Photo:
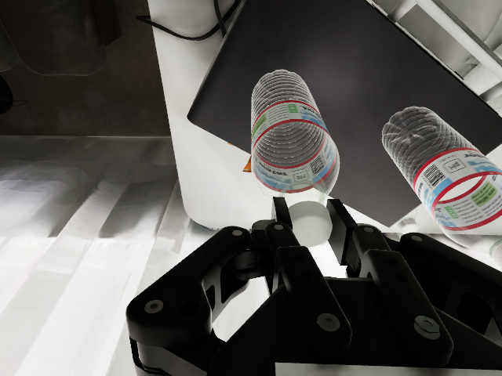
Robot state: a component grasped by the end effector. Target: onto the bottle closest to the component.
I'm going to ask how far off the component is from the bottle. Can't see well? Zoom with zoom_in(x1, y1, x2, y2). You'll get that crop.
zoom_in(230, 150, 330, 250)
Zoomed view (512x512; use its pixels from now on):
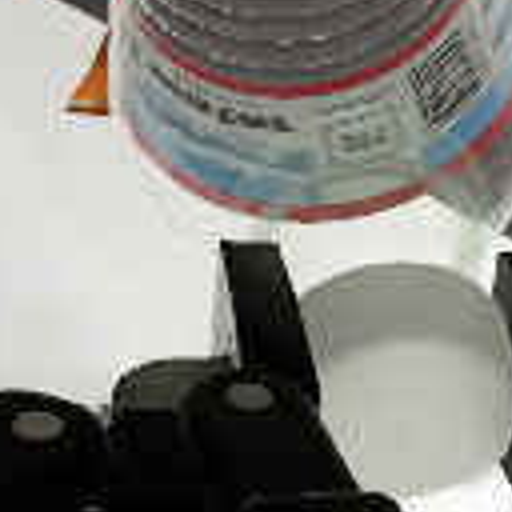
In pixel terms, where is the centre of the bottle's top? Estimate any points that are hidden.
(366, 255)
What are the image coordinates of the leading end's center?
(387, 352)
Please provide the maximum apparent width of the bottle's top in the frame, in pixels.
238 px
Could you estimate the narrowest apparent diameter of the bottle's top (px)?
176 px
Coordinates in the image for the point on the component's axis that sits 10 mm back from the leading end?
(400, 416)
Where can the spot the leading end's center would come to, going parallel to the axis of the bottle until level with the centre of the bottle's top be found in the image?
(371, 276)
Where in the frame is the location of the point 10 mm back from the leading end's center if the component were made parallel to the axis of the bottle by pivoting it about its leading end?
(400, 417)
